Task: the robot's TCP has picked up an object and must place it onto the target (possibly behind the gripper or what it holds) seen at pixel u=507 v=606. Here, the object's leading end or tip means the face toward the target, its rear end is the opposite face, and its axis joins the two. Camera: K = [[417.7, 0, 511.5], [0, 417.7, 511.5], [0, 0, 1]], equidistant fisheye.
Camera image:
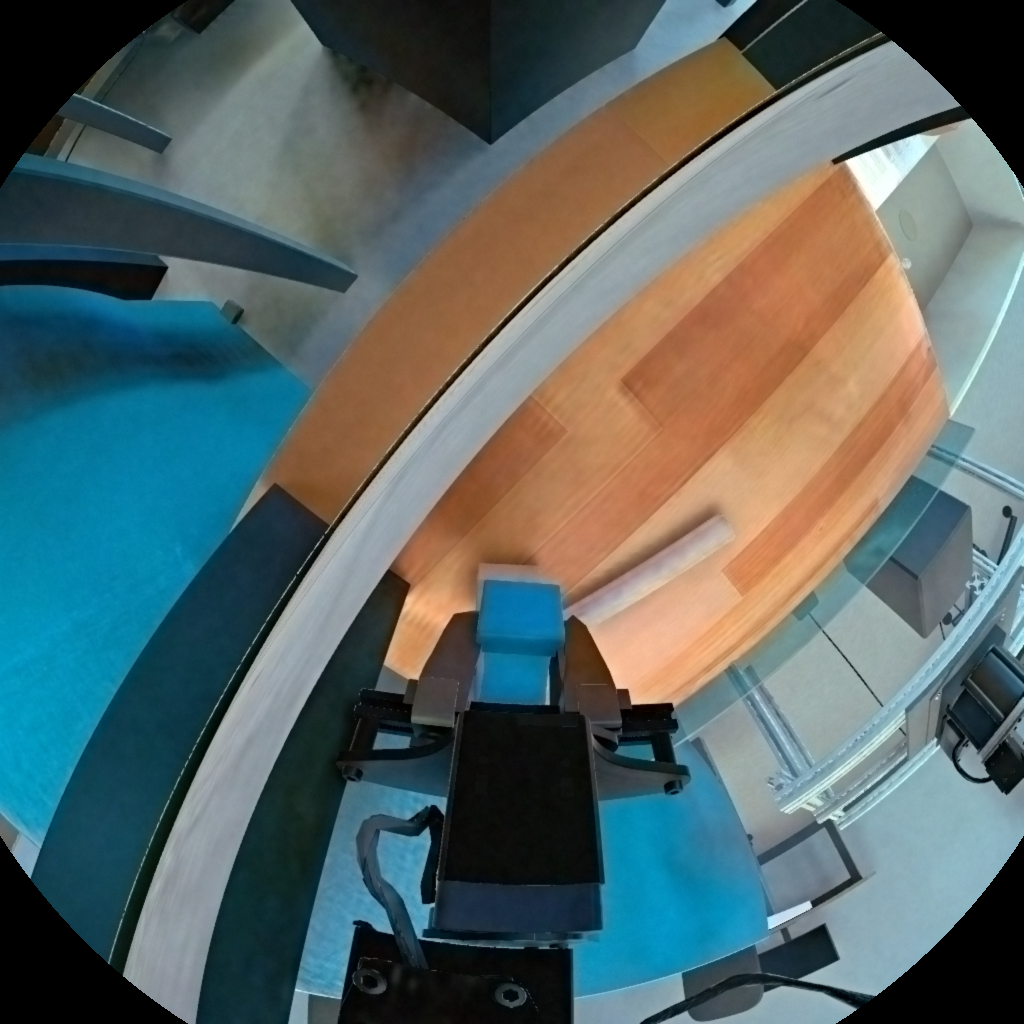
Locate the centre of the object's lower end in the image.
(515, 635)
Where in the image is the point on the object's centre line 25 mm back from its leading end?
(514, 682)
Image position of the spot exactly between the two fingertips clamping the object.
(518, 628)
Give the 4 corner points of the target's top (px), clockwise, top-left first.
(477, 578), (542, 580), (535, 631), (475, 630)
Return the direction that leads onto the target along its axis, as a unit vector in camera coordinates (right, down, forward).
[-0.07, -0.40, 0.91]
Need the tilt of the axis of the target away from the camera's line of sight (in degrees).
37°
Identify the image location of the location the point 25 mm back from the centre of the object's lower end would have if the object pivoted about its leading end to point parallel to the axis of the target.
(520, 678)
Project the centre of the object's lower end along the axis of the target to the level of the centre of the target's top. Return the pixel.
(512, 603)
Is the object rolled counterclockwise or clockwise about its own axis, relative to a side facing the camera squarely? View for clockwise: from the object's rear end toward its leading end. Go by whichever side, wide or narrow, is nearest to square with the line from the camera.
clockwise
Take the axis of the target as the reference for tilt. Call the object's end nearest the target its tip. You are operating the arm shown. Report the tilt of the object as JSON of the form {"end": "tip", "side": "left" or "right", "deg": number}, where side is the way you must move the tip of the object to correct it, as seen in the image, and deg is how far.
{"end": "tip", "side": "left", "deg": 6}
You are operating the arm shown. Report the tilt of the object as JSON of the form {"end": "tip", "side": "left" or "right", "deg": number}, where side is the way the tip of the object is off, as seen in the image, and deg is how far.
{"end": "tip", "side": "right", "deg": 6}
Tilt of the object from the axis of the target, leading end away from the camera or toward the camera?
toward
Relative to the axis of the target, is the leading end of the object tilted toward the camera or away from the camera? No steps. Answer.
toward
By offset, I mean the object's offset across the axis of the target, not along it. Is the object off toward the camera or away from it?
toward
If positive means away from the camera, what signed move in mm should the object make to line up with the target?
+1.7 mm
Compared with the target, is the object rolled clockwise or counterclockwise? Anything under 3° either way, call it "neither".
neither
